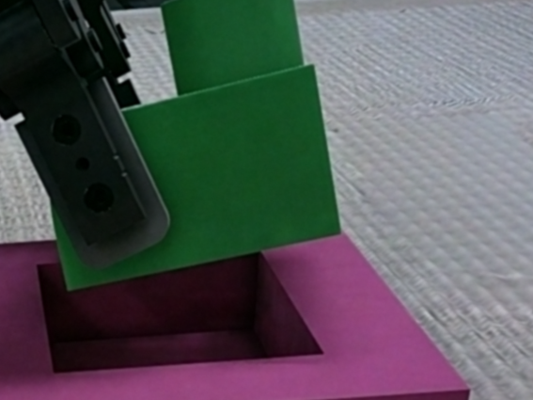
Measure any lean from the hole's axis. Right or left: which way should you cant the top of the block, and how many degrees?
Right, 12 degrees
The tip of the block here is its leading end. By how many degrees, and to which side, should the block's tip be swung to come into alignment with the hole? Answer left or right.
12 degrees, left
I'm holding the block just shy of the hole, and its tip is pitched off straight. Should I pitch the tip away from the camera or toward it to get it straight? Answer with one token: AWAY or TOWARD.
AWAY
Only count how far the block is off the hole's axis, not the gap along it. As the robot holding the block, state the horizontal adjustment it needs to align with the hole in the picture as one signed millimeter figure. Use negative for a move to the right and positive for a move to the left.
+8.9 mm
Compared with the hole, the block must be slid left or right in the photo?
Left
